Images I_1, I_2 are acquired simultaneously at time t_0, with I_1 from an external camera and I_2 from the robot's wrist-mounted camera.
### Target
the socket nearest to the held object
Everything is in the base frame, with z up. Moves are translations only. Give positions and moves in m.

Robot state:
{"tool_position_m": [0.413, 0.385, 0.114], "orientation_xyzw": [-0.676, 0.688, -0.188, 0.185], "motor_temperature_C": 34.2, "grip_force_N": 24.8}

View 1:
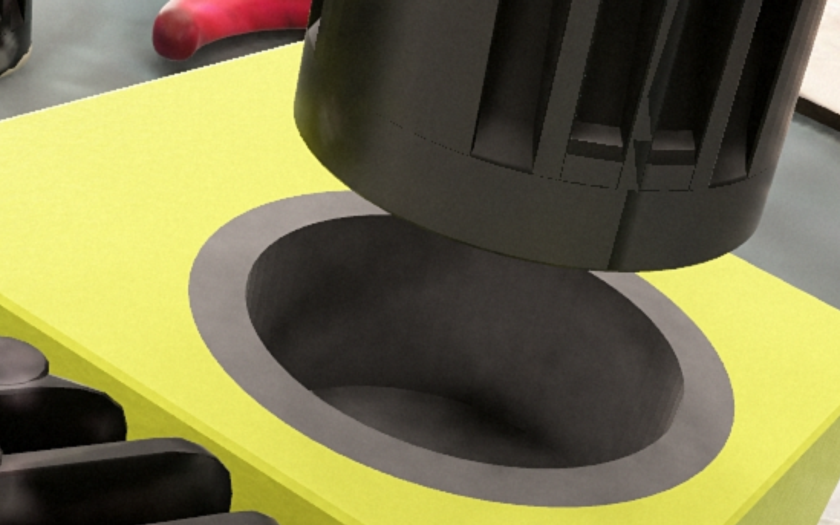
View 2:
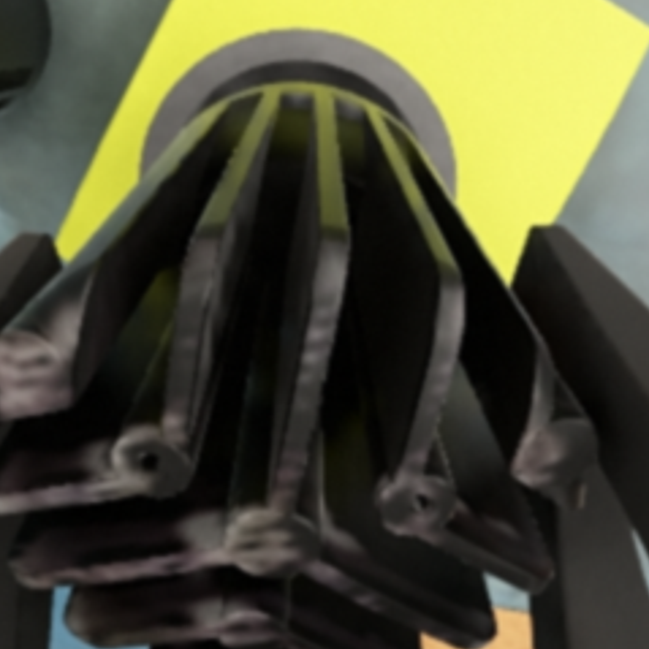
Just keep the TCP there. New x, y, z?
[0.413, 0.385, 0.114]
